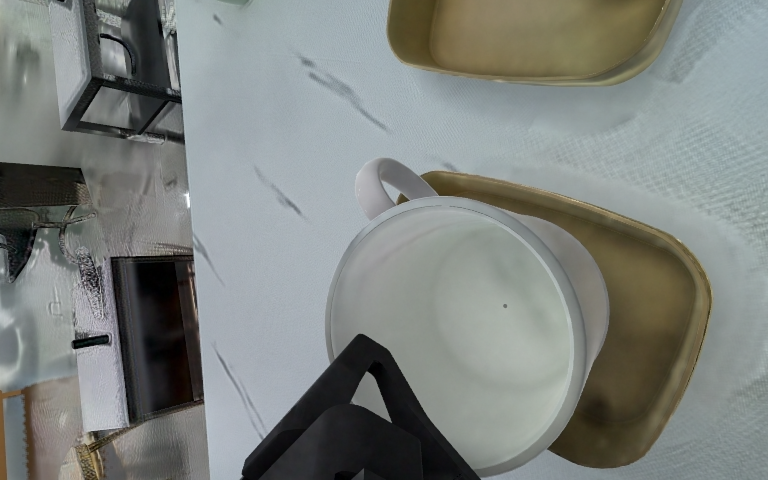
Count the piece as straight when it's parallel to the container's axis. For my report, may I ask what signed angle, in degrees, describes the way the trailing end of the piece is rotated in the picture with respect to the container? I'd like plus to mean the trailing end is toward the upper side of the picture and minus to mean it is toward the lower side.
-2°
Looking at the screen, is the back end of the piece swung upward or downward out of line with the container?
downward
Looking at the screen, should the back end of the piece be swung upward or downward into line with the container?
upward
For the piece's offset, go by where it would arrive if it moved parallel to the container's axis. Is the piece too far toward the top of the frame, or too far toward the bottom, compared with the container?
Too far toward the bottom
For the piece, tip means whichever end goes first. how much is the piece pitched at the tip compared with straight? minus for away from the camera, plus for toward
-12°
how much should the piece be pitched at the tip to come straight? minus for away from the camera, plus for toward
+12°
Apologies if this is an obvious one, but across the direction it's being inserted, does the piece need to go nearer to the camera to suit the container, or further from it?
further
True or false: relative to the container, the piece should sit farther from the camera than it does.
True
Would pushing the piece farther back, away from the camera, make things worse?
No
